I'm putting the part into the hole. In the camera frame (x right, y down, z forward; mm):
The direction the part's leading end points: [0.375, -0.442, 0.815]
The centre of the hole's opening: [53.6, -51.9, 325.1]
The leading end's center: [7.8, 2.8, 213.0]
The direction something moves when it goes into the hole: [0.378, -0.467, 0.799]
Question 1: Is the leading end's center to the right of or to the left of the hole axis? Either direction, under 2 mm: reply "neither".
right
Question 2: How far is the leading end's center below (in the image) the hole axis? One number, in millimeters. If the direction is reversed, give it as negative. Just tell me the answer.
-9.3
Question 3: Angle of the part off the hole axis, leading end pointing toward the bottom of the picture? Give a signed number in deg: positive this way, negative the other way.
2
